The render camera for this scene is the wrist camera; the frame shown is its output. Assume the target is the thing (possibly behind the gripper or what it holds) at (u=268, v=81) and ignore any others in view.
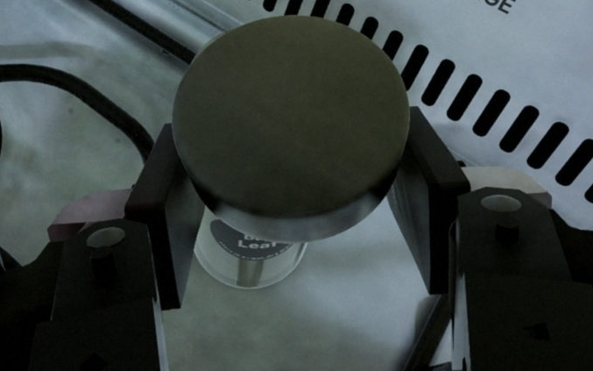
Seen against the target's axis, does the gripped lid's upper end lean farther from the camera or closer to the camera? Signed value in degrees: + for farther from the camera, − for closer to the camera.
-4
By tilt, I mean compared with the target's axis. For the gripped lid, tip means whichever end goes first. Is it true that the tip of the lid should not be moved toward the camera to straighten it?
No
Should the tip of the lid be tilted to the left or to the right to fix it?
The tip should be tilted to the left.
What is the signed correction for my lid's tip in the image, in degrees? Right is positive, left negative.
-9°
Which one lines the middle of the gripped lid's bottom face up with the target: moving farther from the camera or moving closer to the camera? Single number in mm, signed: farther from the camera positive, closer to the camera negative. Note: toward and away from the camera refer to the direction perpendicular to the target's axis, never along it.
18
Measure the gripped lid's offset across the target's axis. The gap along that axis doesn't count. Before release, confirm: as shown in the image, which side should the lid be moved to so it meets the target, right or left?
Left
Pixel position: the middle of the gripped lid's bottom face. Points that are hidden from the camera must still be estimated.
[292, 139]
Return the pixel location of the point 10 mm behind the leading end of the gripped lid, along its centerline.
[290, 113]
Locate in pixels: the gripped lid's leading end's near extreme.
[278, 244]
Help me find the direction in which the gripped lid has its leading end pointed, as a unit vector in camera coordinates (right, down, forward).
[0.06, 0.56, 0.83]
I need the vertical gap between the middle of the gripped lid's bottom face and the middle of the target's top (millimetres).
5
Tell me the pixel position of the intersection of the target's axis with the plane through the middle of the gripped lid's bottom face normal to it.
[270, 67]
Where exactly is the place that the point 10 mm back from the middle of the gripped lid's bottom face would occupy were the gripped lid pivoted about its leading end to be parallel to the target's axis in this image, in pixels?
[298, 111]
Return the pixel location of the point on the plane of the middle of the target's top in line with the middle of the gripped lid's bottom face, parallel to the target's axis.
[289, 152]
